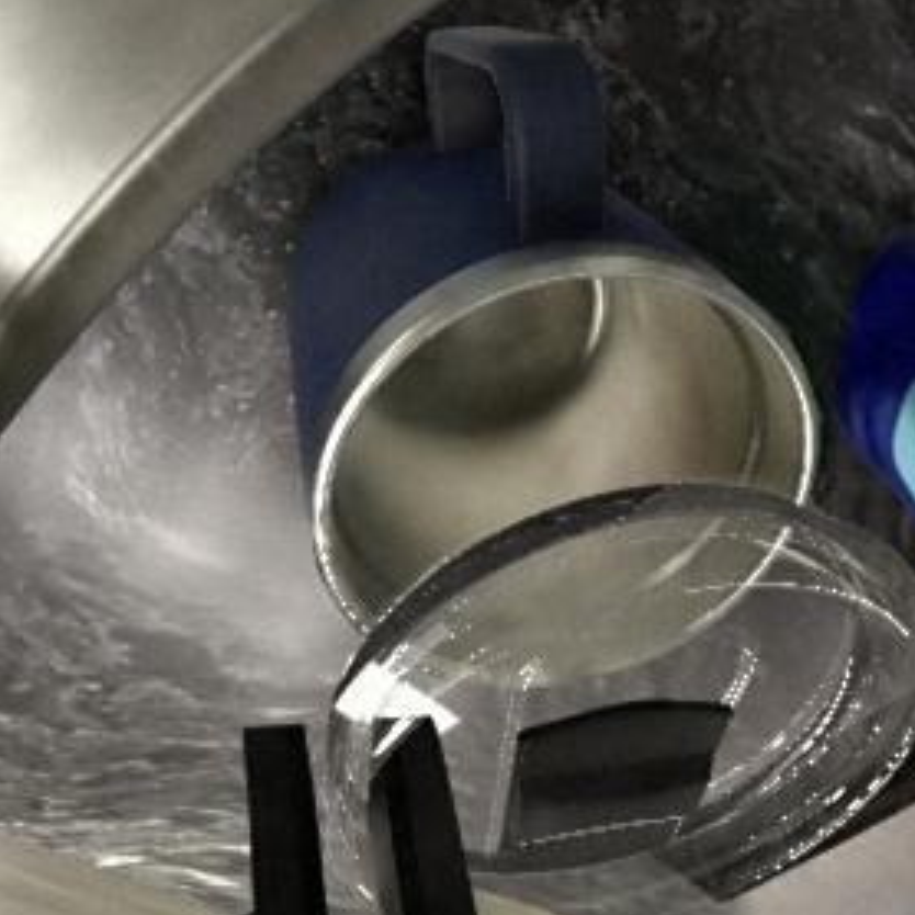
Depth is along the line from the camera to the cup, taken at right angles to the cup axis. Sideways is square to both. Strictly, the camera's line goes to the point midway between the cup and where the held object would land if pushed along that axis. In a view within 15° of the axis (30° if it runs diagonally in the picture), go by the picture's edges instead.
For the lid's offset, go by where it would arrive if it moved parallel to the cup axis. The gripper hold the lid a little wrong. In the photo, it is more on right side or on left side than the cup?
Left side
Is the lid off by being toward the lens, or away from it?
Away from the lens, 4.7 mm.
